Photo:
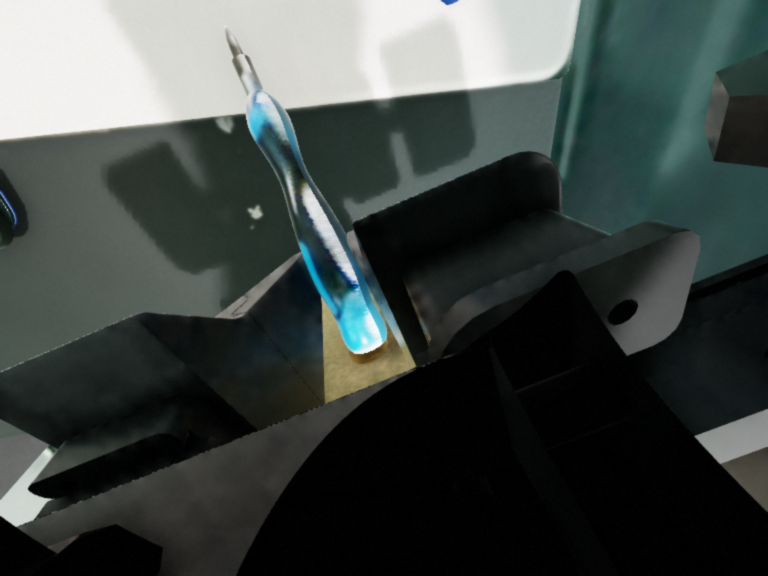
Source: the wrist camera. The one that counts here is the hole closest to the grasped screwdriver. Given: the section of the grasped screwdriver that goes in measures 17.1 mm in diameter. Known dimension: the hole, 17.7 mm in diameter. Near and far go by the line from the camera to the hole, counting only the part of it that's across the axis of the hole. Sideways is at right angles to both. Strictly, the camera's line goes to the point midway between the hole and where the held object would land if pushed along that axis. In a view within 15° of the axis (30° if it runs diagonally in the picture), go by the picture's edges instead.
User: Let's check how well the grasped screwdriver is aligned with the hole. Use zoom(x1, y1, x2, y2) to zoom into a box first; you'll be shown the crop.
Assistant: zoom(240, 180, 530, 470)
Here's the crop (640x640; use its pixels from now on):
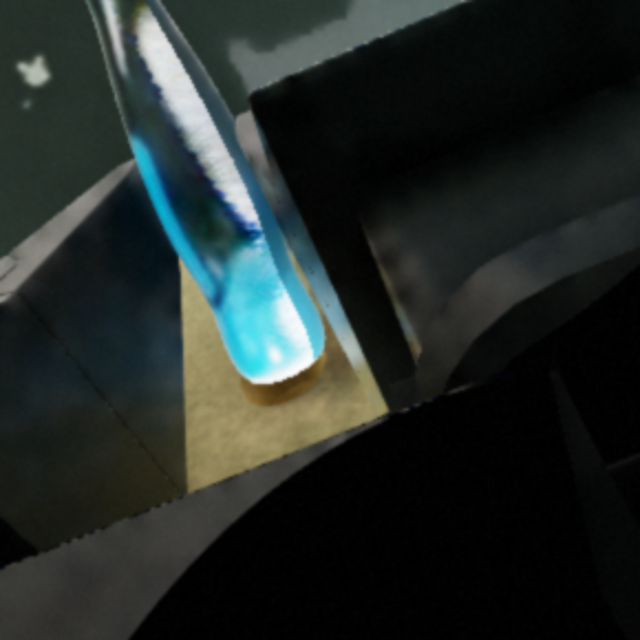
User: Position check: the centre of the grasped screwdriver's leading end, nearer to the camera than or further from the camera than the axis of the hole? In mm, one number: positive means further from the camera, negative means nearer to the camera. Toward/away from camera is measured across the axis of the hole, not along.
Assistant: -9
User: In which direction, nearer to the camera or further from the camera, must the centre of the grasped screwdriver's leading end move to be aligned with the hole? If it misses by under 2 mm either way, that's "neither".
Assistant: Further
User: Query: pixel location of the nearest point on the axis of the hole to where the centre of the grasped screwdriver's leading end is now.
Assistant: (269, 345)
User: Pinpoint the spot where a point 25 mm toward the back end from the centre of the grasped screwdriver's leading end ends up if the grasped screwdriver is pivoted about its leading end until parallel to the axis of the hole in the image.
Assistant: (230, 258)
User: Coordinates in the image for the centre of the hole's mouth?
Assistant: (282, 369)
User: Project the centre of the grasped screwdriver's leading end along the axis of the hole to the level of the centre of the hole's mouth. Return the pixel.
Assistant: (303, 393)
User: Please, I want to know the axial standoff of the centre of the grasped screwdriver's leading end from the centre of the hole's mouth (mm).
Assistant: 6
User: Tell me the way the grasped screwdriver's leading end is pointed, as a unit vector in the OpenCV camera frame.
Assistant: [0.39, 0.91, 0.14]
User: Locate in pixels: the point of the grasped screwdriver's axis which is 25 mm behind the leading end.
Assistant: (231, 239)
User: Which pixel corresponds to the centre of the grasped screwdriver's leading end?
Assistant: (289, 368)
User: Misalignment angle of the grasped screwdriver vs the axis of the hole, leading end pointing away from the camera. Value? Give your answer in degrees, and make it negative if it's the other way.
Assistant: -22.0
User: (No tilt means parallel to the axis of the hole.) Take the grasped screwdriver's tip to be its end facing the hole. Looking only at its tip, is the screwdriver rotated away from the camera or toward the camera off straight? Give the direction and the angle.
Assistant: Toward the camera, 22.0°
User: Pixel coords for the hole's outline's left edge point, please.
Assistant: (241, 393)
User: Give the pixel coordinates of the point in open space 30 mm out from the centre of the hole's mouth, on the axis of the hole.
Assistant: (215, 247)
